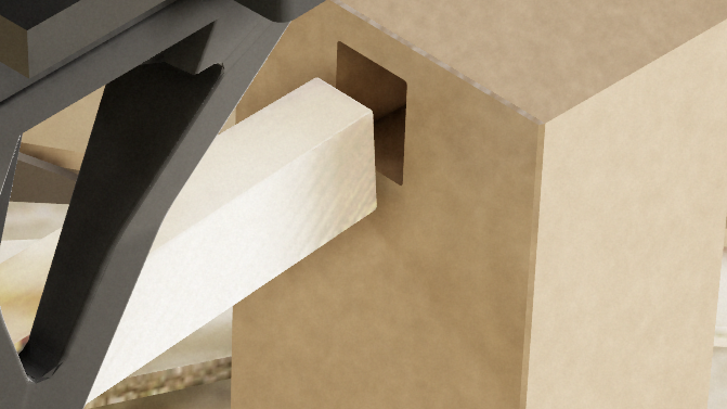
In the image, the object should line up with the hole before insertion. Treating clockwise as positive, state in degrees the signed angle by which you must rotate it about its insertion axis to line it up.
+2.9°

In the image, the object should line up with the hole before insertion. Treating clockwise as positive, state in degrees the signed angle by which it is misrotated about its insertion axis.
-2.9°

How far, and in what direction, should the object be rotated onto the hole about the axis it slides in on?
2.9 degrees clockwise

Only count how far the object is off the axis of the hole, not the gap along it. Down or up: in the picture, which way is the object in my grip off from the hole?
down

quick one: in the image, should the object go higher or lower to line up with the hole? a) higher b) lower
a

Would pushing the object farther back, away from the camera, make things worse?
Yes

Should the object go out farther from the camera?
No

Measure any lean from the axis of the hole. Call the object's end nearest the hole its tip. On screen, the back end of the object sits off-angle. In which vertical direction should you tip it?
Up

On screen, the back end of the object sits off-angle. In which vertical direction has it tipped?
Down
